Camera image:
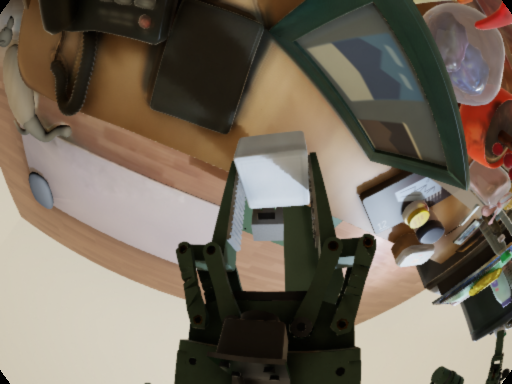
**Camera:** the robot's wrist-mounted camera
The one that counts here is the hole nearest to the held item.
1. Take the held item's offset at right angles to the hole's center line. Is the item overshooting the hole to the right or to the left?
right
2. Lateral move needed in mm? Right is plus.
-2.9 mm
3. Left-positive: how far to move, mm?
2.9 mm
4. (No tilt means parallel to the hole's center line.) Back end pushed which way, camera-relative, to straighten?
Away from the camera.
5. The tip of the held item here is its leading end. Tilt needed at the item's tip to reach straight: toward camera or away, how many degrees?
Toward, 4°
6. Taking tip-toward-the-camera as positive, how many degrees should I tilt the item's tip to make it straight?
4 degrees
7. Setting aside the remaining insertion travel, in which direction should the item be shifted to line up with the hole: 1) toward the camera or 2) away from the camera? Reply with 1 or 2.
1
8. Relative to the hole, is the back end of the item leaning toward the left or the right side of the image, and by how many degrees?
Toward the left side, 7 degrees
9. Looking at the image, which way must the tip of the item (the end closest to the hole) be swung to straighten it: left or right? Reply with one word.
left
